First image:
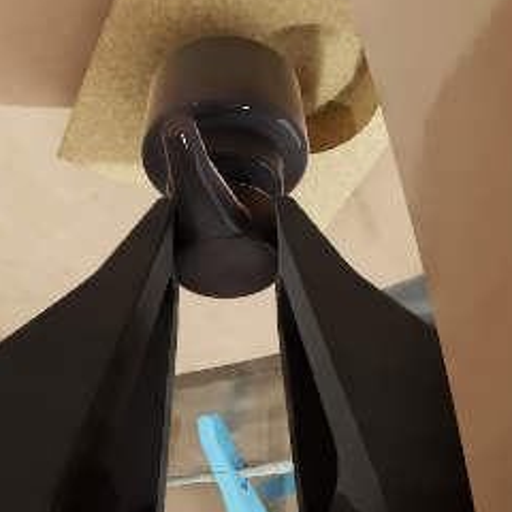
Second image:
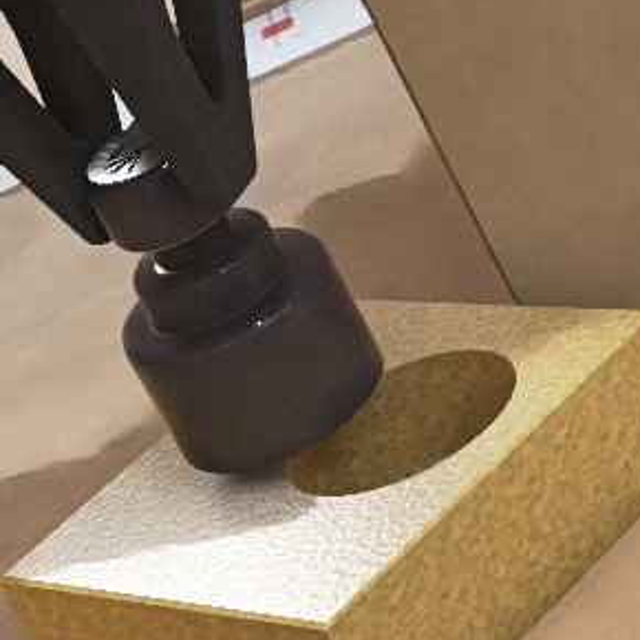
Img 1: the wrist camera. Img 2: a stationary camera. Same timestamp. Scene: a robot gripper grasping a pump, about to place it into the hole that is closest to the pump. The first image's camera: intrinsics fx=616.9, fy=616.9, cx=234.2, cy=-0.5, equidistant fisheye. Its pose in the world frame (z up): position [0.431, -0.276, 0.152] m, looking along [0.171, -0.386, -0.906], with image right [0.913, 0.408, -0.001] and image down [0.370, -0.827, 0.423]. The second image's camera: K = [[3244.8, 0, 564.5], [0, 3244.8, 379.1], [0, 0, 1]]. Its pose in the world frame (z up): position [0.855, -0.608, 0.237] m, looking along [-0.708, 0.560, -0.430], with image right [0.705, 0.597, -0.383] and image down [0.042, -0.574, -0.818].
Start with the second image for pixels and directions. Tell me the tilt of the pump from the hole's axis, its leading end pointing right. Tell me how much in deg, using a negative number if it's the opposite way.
1.4

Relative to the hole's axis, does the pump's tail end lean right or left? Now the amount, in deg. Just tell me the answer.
left, 1.4 degrees

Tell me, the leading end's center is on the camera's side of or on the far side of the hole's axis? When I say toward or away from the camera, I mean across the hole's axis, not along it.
far side

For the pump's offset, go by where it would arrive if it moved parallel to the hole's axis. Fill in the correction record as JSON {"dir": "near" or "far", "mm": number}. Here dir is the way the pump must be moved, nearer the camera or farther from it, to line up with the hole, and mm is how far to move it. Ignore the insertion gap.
{"dir": "near", "mm": 13}

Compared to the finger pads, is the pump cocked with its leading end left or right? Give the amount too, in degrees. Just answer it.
0.0 degrees

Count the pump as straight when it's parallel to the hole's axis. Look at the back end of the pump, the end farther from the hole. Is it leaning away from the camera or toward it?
Toward it
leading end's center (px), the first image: (224, 98)
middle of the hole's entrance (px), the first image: (305, 93)
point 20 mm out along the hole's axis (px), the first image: (313, 144)
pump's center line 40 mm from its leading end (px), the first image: (225, 231)
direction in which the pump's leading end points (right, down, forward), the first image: [-0.02, -0.49, 0.87]
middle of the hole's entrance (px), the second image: (400, 421)
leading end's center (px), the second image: (281, 401)
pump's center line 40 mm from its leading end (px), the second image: (168, 196)
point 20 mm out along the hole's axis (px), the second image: (347, 314)
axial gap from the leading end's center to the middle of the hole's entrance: 6 mm
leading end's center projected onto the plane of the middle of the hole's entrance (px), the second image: (298, 434)
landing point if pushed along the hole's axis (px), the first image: (225, 84)

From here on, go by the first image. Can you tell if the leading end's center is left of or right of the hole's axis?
left

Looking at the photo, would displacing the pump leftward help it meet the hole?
No

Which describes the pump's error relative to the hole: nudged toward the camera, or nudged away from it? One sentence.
It's nudged toward the camera.

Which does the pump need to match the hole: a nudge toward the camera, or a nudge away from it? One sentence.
It needs a nudge away from the camera.
